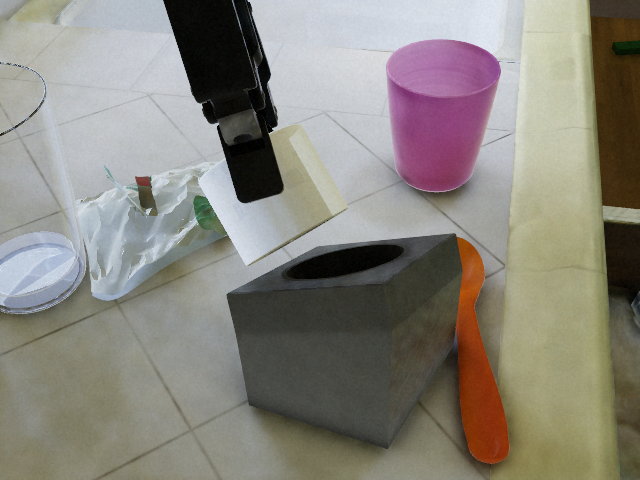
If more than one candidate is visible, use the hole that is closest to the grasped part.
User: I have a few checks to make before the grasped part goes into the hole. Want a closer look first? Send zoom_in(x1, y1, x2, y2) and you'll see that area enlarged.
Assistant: zoom_in(130, 60, 490, 420)
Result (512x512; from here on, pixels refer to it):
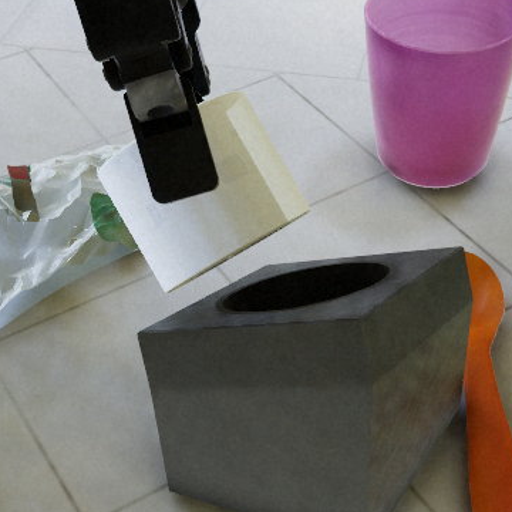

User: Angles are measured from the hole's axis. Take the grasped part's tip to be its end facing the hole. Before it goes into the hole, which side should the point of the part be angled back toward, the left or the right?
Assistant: It should be angled back toward the left.

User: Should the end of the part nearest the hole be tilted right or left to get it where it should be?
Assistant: left

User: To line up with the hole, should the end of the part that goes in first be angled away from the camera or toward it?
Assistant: away

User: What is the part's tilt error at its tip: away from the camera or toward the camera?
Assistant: The tip is off by 10° toward the camera.
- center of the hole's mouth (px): (306, 285)
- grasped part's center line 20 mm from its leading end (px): (210, 202)
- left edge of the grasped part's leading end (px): (166, 294)
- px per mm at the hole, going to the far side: 0.6
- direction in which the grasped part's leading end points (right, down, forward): [0.50, 0.87, 0.00]
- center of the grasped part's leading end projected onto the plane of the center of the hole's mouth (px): (249, 297)
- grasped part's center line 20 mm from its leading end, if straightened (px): (226, 196)
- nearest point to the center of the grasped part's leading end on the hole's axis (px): (296, 240)
